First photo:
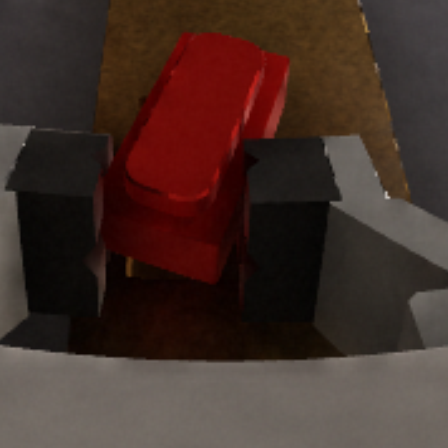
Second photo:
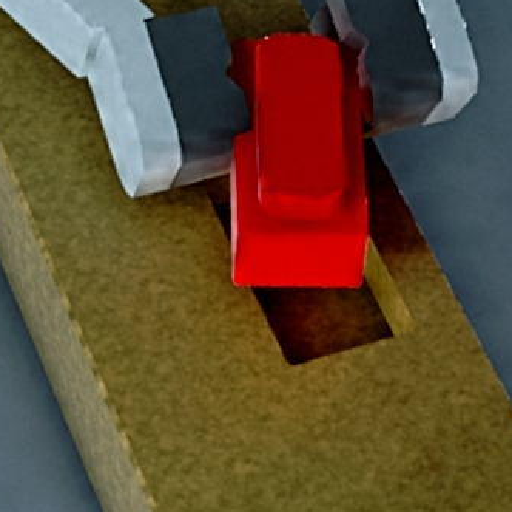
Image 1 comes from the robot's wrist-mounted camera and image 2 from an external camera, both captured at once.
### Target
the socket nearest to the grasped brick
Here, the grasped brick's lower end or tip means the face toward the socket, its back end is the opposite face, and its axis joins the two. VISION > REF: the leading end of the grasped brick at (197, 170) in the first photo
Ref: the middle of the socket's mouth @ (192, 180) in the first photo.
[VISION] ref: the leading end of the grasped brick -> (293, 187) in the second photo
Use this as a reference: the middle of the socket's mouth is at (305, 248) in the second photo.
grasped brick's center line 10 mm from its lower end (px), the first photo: (198, 127)
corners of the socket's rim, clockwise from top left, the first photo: (138, 96), (246, 97), (259, 278), (126, 277)
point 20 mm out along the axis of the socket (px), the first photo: (194, 94)
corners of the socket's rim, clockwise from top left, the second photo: (196, 170), (319, 138), (417, 329), (289, 366)
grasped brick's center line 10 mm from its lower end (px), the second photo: (298, 135)
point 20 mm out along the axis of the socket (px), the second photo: (316, 148)
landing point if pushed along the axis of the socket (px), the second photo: (289, 227)
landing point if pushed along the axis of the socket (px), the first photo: (197, 202)
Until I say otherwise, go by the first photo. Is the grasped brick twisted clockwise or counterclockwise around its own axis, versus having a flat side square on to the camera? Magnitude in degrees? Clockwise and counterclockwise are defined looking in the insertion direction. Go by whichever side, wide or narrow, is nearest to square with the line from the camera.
clockwise, 19°
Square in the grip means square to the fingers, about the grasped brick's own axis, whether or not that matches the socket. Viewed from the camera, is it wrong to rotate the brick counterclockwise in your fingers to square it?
No
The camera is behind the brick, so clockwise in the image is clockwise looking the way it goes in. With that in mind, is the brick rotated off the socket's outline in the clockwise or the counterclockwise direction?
It's rotated off in the clockwise direction.
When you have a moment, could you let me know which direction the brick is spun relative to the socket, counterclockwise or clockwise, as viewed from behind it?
Clockwise
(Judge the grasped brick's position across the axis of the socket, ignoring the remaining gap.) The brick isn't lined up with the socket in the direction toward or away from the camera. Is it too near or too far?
Too near
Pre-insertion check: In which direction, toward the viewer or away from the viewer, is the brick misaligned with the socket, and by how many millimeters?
Toward the viewer, 3.9 mm
